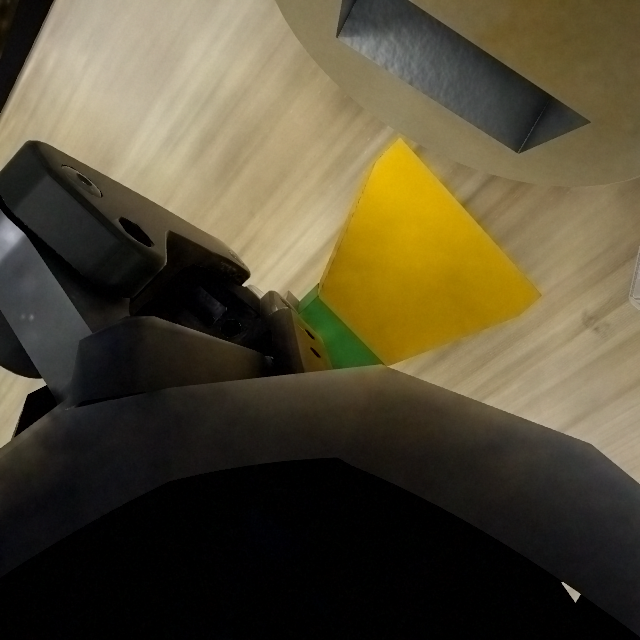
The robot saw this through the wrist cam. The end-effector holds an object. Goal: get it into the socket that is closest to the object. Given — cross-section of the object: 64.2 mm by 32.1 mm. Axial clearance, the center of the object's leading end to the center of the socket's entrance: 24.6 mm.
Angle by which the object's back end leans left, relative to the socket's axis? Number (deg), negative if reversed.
16

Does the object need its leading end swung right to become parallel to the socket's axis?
No

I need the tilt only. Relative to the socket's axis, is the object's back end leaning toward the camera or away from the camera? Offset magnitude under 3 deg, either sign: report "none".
none

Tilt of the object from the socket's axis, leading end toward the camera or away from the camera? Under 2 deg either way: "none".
none

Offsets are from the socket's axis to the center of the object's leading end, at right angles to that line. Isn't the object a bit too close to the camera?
No

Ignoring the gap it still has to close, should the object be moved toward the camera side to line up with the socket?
Yes

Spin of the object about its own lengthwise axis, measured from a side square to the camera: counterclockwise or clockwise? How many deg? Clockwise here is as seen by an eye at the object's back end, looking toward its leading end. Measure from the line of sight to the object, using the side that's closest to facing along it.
12 deg clockwise

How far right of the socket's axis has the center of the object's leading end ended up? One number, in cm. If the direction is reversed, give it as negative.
2.28

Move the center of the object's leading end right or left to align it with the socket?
Left
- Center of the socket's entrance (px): [449, 75]
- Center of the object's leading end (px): [457, 220]
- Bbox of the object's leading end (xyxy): [383, 136, 543, 295]
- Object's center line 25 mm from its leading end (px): [401, 273]
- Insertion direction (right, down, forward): [0.48, -0.87, -0.12]
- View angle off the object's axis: 77 deg
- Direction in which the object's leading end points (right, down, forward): [0.71, -0.69, -0.16]
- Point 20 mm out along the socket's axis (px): [410, 145]
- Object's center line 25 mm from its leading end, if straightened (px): [418, 286]
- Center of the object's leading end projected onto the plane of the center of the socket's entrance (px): [496, 151]
